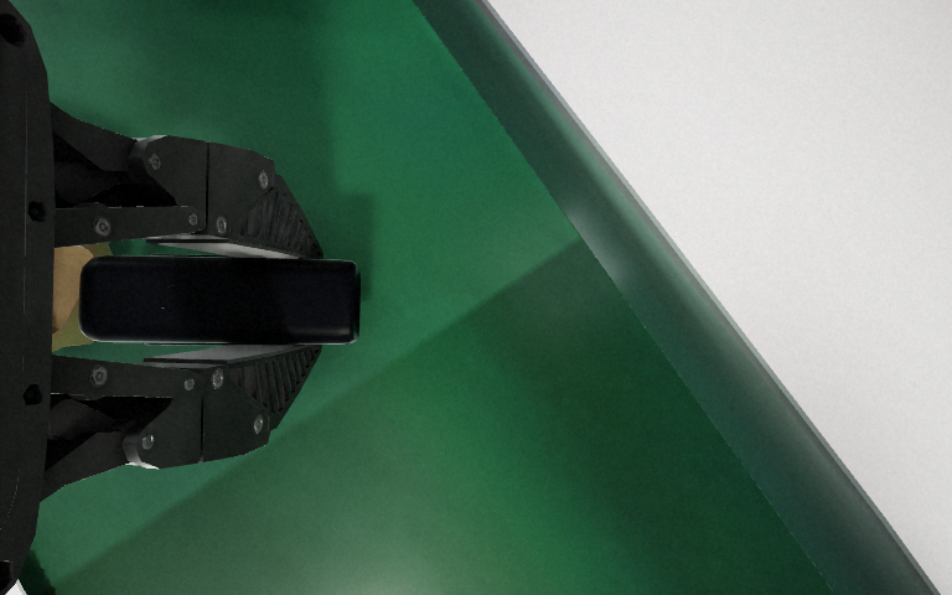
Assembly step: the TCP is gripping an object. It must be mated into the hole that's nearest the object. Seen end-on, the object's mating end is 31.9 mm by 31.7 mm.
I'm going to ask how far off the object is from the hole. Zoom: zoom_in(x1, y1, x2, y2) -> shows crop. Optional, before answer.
zoom_in(0, 10, 530, 540)
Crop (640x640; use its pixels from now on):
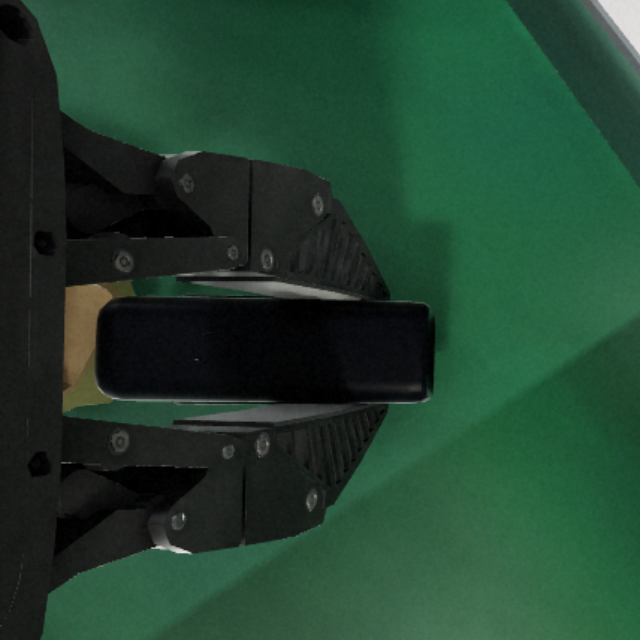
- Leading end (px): (124, 348)
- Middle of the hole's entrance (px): (56, 333)
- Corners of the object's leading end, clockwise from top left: (93, 298), (155, 309), (150, 392), (87, 394)
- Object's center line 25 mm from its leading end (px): (206, 350)
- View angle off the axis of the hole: 55.1 deg
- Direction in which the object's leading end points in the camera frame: [-1.00, -0.02, -0.06]
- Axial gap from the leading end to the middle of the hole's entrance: 13.5 mm
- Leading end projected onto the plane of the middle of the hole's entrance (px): (81, 334)
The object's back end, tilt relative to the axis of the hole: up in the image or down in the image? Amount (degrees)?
17.4 deg up
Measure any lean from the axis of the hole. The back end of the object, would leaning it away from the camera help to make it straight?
Yes
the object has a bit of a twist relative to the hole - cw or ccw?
ccw
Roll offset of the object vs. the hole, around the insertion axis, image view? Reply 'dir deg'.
ccw 8.8
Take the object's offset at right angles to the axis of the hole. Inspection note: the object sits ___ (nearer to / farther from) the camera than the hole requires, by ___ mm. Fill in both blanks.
Farther from, 9.5 mm
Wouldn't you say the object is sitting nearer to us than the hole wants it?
No
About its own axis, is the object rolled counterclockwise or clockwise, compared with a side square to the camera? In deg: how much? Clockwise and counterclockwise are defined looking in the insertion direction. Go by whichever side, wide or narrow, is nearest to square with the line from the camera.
2.2 deg clockwise
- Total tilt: 18.0 deg
